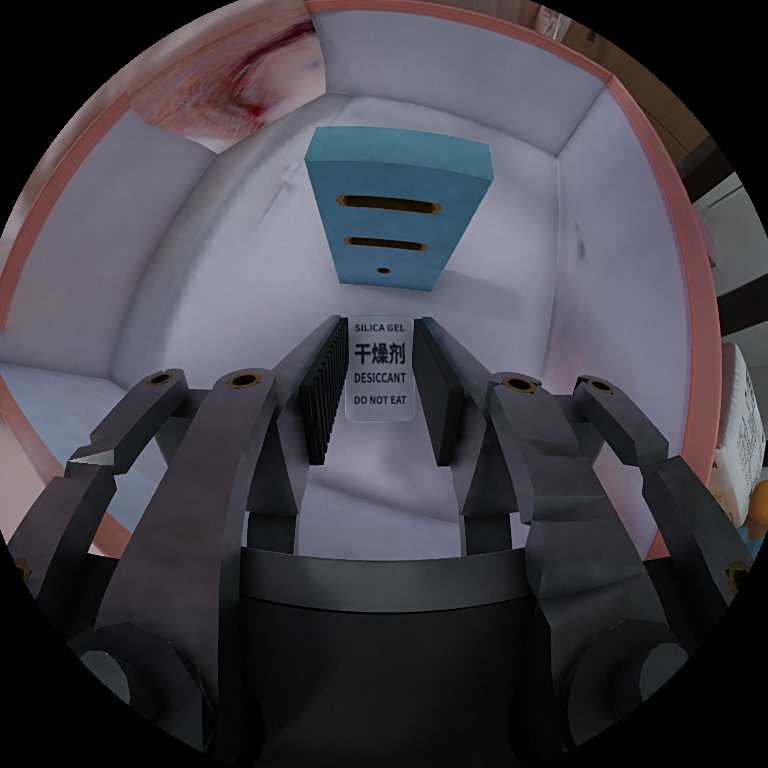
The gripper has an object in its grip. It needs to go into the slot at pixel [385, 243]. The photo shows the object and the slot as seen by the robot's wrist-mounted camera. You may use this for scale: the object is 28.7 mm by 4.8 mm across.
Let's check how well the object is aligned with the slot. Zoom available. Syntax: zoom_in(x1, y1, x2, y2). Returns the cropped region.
zoom_in(270, 220, 550, 500)
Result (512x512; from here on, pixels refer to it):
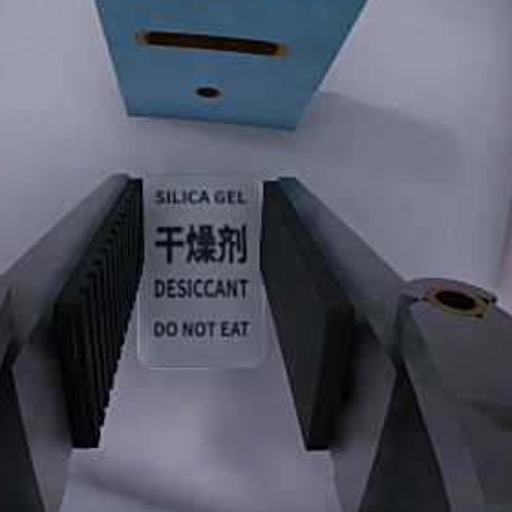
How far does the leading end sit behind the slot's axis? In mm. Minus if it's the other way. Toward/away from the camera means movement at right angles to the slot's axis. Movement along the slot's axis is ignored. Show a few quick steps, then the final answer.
Leading end at [200, 173], slot at [211, 42]
Gap along the axis ≈ 26.0 mm
Pushed straight in, it lands at [210, 76]
Its miss has a component of 33.7 px away from the viewer
Scale that way ≈ 2.01 px/mm
Offset = 33.7 / 2.01 = 16.8 mm
Answer: +16.8
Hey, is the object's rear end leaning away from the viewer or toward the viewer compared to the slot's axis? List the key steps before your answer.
If it were straight, the object would be seen about 73° from end-on
It's seen about 69° from end-on
Its rear end leans 73 - 69 = 4° toward the viewer, so its leading end points away from the viewer
Answer: toward
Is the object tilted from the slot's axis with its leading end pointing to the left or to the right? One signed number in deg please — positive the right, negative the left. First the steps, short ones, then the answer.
Leading end at [200, 173]
30 mm back along its center line: [201, 300]
If it were straight, that would be at [189, 300]
The difference has a component of 11.9 px to the right
At about 4.42 px/mm, that's 11.9 / 4.42 = 2.7 mm
Its rear end leans asin(2.7 / 30) = 5° that way, so its leading end points to the left
Answer: -5
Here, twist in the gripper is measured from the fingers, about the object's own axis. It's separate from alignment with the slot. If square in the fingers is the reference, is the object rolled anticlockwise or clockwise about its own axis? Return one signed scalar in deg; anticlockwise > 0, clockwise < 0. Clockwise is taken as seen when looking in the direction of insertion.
-1
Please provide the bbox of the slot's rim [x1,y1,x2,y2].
[143, 32, 279, 55]
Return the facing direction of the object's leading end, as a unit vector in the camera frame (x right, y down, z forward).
[-0.01, -0.99, 0.12]
